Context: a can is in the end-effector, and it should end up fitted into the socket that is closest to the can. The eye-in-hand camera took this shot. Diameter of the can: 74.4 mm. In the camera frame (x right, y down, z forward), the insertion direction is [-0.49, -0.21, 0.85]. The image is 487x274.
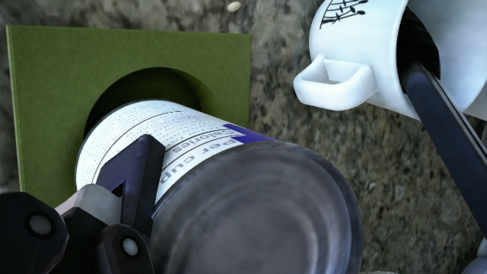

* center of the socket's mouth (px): (160, 140)
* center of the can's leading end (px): (153, 172)
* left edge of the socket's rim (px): (83, 150)
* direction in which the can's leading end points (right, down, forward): [-0.45, -0.18, 0.87]
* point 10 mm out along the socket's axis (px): (166, 145)
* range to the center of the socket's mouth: 22.6 cm
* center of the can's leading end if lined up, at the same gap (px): (164, 143)
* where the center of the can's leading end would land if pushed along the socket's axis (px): (149, 168)
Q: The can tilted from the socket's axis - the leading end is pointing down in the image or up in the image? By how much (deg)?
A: down, 2°
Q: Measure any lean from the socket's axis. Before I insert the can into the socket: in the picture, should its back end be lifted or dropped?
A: Dropped
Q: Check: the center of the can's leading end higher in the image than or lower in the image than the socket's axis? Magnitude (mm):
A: lower, 14 mm
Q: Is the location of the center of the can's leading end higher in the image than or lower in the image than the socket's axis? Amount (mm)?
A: lower, 14 mm
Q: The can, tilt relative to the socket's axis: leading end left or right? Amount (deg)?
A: right, 2°
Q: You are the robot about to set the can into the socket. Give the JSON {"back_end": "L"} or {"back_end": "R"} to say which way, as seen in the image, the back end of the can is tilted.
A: {"back_end": "L"}
